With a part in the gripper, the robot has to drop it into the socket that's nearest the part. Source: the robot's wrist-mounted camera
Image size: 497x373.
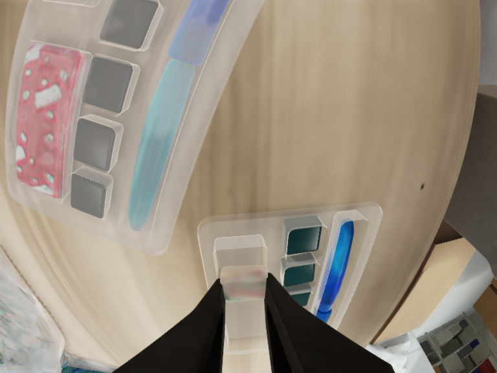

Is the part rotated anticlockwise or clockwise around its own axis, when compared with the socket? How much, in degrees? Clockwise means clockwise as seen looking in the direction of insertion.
3° anticlockwise

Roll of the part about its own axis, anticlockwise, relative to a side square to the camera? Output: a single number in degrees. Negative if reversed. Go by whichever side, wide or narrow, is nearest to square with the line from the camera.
+3

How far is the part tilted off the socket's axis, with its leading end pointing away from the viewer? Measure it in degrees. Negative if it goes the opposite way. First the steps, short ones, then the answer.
If it were straight, the part would be seen about 48° from end-on
It's seen about 57° from end-on
Its rear end leans 57 - 48 = 9° away from the viewer, so its leading end points toward the viewer
=> -9

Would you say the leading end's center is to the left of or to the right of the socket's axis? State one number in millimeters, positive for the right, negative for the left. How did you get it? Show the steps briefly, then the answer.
Leading end at (244, 275), socket at (241, 267)
Gap along the axis ≈ 14.8 mm
Pushed straight in, it lands at (242, 254)
Its miss has a component of 2.3 px to the right
Scale that way ≈ 1.87 px/mm
Offset = 2.3 / 1.87 = 1.2 mm
=> +1.2

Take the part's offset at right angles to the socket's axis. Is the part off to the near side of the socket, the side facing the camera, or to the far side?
near

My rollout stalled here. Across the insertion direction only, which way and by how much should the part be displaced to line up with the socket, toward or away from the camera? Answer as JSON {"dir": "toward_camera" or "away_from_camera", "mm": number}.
{"dir": "away_from_camera", "mm": 9.5}

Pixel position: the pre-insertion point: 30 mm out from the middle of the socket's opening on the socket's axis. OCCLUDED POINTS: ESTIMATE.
(247, 312)

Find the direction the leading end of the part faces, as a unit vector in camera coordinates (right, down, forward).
[-0.03, -0.58, 0.81]

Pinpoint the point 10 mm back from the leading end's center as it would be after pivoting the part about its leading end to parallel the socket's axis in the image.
(247, 291)
